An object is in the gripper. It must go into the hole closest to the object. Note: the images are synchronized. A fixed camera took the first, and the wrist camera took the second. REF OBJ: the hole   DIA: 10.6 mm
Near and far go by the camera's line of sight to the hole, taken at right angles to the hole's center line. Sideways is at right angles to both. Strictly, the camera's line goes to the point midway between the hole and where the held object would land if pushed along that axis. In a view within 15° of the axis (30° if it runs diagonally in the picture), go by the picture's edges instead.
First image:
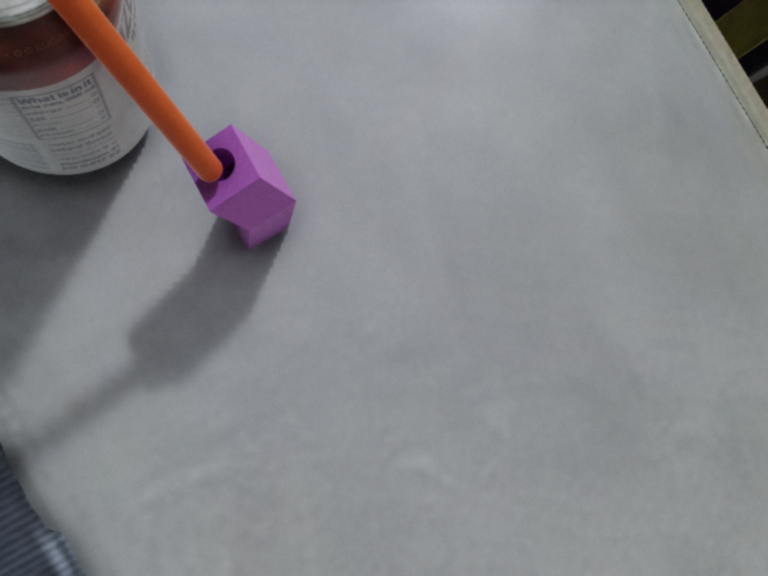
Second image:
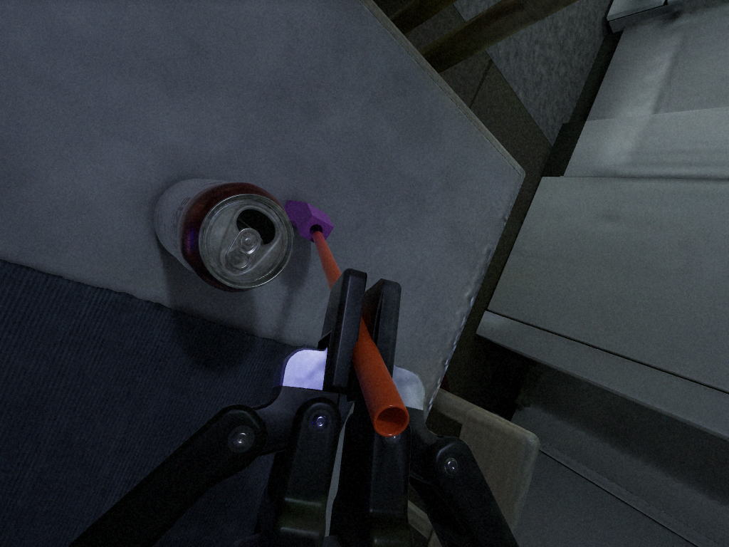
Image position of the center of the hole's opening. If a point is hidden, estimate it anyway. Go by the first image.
[219, 164]

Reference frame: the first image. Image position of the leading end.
[211, 171]

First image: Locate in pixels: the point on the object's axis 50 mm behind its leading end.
[136, 79]

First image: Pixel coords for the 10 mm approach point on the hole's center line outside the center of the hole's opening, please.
[205, 156]

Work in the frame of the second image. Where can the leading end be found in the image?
[317, 235]

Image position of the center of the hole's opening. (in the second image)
[316, 230]

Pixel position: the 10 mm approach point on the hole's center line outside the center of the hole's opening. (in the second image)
[318, 235]

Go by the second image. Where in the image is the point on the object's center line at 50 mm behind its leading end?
[322, 248]

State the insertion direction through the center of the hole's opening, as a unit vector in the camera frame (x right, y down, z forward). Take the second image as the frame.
[-0.26, -0.46, 0.85]

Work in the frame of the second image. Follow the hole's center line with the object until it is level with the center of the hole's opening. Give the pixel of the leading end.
[316, 234]

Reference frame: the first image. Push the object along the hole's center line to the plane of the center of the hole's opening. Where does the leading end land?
[216, 174]
